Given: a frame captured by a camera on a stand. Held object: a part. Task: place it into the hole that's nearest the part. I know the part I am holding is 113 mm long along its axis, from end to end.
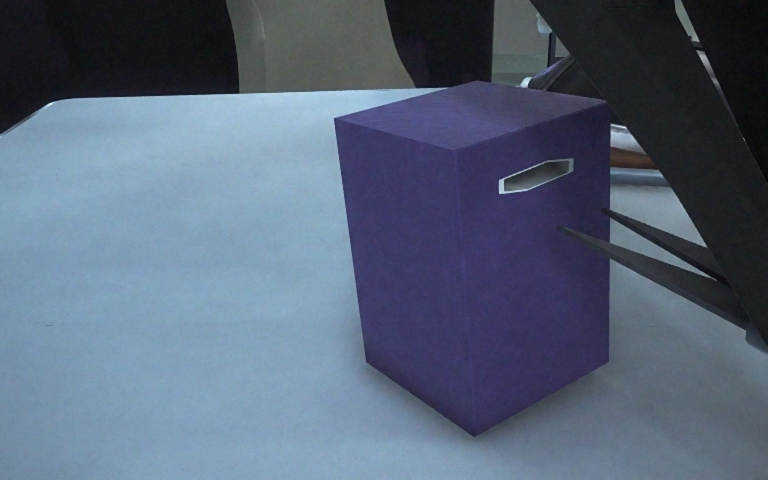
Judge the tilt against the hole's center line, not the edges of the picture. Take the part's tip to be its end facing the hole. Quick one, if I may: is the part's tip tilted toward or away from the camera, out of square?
Toward
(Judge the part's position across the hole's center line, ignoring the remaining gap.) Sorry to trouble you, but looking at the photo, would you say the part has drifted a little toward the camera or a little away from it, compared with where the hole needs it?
away
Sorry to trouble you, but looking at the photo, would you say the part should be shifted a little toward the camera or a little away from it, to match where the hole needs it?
toward
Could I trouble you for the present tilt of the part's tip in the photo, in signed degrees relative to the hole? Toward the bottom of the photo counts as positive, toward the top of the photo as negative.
-6°
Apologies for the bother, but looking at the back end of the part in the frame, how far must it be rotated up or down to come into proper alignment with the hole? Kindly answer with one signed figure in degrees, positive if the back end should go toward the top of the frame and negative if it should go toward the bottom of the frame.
+6°
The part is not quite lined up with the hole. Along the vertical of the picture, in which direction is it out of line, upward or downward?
Downward
